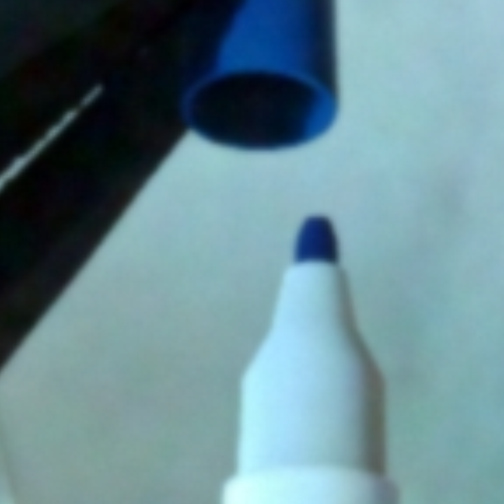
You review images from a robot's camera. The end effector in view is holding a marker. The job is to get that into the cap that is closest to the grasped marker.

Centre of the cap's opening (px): (258, 110)
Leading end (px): (317, 216)
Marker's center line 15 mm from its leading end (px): (314, 358)
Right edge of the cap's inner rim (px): (328, 111)
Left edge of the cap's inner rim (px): (188, 111)
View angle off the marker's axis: 60 degrees
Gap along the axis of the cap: 11 mm
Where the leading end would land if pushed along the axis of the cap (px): (317, 119)

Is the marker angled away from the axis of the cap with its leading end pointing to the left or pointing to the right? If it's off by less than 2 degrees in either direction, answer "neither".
neither

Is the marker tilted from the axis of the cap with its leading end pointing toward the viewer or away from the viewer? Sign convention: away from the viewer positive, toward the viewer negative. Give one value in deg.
1

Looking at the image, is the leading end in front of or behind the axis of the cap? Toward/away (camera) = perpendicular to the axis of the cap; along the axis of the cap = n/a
Behind

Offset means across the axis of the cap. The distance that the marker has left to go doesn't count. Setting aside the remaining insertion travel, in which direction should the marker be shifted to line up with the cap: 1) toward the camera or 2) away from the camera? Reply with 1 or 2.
1
